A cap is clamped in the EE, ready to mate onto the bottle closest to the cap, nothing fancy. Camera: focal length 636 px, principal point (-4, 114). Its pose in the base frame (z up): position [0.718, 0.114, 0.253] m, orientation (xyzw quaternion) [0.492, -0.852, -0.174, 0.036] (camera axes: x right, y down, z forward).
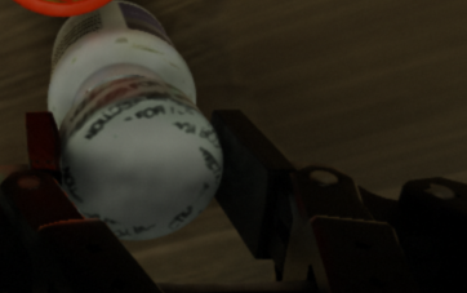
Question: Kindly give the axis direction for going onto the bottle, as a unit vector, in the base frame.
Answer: [0.00, 0.00, -1.00]
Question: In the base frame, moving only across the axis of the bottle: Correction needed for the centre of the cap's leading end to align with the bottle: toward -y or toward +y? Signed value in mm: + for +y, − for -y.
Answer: 0.0
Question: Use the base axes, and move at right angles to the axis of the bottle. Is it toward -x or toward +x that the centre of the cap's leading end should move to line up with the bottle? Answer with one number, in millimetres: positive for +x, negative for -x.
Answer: -0.3
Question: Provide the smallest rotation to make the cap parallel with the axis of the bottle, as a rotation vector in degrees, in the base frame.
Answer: [-3, 7, 0]
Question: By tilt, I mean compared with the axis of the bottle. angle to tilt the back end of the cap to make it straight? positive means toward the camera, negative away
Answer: +6°
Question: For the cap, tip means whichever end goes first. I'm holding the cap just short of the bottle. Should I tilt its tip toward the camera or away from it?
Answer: Away from the camera.
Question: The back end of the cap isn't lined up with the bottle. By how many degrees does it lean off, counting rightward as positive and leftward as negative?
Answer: +5°
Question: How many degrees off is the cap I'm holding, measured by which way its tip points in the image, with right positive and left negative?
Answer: -5°
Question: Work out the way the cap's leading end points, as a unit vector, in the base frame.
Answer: [0.12, 0.05, -0.99]
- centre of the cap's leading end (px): (129, 143)
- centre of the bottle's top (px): (126, 127)
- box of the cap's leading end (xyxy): [56, 74, 202, 205]
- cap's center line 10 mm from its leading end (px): (136, 161)
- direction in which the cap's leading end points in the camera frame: [0.00, -0.41, 0.91]
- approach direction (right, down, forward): [0.11, -0.33, 0.94]
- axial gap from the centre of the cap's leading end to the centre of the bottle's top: 12.3 mm
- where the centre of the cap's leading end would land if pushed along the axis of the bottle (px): (125, 126)
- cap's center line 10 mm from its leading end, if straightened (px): (132, 158)
